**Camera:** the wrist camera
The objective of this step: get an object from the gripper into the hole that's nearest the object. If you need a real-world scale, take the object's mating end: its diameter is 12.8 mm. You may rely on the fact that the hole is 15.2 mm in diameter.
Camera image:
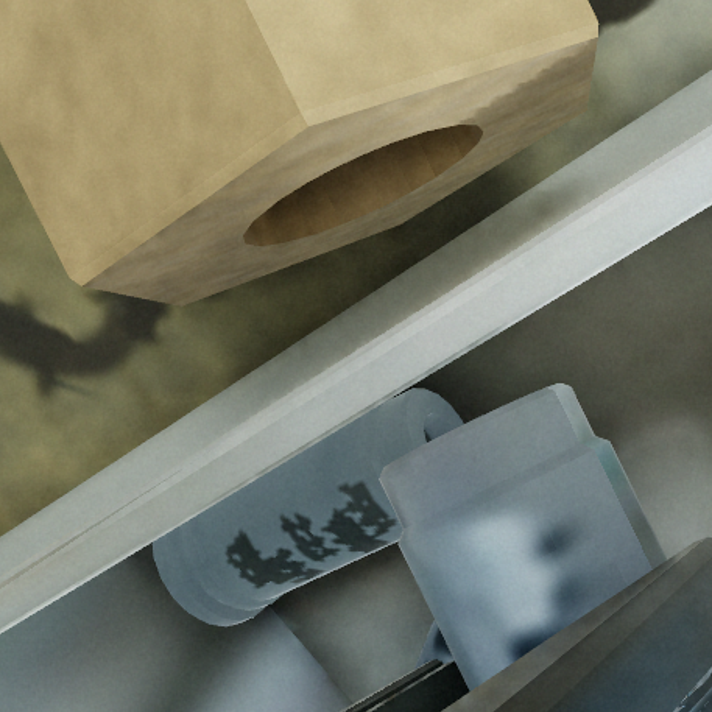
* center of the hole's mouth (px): [365, 187]
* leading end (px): [472, 426]
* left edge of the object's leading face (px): [375, 473]
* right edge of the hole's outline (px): [484, 131]
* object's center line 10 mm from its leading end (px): [552, 591]
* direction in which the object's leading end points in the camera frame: [-0.44, -0.90, 0.00]
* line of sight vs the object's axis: 87 degrees
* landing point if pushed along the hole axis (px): [348, 174]
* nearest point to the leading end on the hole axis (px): [480, 421]
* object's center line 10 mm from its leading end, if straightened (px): [552, 589]

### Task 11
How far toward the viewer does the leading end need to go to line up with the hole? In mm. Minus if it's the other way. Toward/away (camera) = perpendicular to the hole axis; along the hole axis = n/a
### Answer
-4.9

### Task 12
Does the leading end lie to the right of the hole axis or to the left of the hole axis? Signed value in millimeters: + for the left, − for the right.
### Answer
0.5

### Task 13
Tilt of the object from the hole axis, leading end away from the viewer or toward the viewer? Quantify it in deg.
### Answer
3 degrees away

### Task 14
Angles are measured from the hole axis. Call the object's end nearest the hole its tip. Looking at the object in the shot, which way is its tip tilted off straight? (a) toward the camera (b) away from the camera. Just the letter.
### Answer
b
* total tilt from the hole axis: 3 degrees
